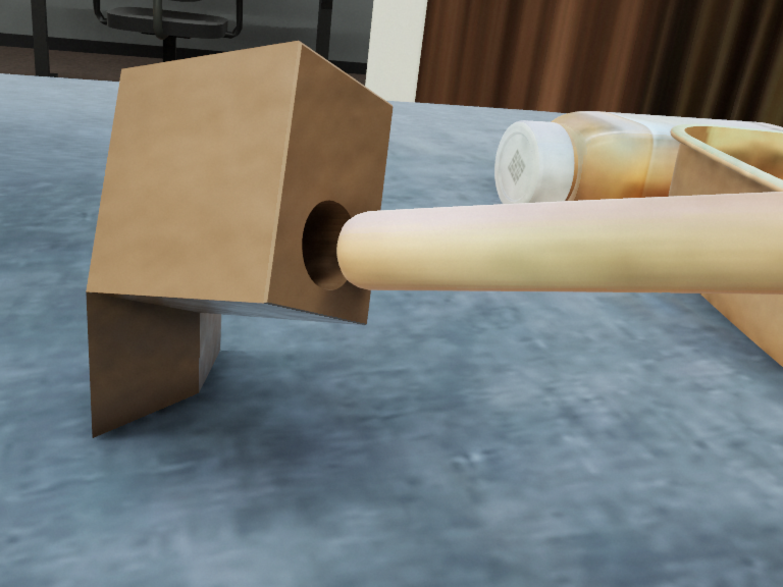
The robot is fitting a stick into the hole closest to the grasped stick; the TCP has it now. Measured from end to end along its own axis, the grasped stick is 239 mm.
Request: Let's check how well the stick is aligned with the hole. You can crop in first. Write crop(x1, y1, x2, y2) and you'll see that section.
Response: crop(210, 40, 640, 470)
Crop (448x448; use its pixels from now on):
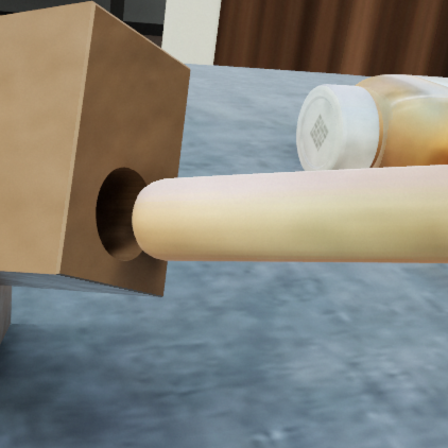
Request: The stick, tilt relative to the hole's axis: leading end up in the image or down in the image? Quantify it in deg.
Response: Down, 1°
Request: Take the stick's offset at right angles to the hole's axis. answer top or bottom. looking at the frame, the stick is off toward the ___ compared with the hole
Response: bottom
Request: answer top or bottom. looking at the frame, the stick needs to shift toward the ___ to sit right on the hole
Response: top
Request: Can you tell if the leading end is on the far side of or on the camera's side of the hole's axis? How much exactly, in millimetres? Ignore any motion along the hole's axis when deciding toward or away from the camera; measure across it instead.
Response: Far side, 4.4 mm
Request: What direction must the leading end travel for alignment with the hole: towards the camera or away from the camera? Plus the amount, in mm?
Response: Towards, 4.4 mm
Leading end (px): [146, 220]
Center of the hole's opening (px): [125, 214]
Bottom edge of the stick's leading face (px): [146, 254]
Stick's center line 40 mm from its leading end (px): [350, 217]
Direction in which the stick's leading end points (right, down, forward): [-0.85, -0.02, 0.52]
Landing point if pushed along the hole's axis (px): [139, 220]
